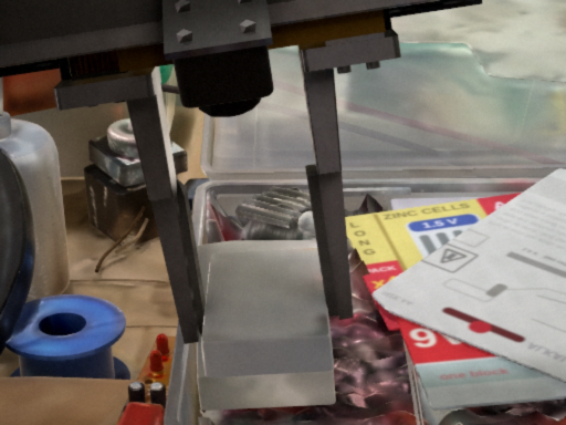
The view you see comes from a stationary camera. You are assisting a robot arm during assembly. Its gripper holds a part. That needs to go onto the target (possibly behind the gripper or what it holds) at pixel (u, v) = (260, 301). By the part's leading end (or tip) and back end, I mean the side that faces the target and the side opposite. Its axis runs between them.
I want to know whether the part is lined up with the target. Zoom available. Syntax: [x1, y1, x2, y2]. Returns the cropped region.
[130, 145, 410, 425]
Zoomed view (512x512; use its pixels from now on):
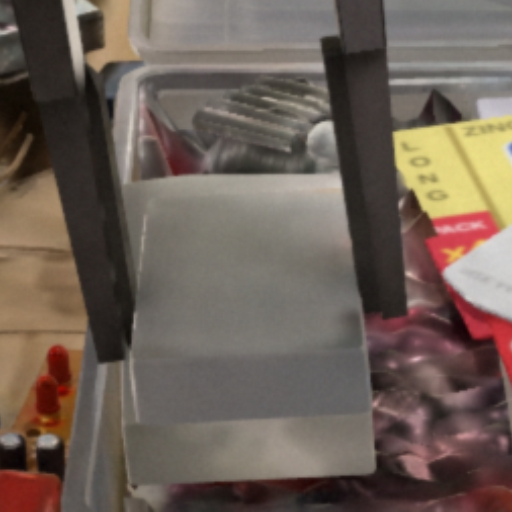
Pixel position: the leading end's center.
x=253, y=326
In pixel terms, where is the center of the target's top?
x=238, y=285
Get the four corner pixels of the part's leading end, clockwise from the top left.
x=151, y=253, x=354, y=243, x=374, y=413, x=135, y=425
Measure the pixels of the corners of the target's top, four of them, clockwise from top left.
x=118, y=176, x=345, y=165, x=377, y=413, x=114, y=425
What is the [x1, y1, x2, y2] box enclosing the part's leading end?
[135, 243, 374, 425]
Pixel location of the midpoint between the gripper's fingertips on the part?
x=252, y=322
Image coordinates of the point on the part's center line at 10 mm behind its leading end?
x=250, y=268
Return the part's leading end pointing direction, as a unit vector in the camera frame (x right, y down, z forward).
[0.05, 0.96, 0.26]
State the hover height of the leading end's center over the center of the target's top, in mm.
9.7
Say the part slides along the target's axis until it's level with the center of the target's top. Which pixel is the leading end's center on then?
x=255, y=378
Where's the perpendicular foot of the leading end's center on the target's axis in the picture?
x=236, y=236
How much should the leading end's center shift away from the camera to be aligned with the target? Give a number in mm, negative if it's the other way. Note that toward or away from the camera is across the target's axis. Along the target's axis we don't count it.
30.1
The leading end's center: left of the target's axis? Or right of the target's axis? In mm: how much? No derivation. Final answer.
2.3 mm right
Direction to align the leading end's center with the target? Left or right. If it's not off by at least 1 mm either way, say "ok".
Left
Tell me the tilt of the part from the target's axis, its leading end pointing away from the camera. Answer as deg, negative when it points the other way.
-12
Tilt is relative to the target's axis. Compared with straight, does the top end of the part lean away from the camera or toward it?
away
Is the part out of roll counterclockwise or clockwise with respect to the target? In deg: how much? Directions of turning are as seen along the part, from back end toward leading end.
1° clockwise
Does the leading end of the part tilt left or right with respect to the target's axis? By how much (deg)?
1° right
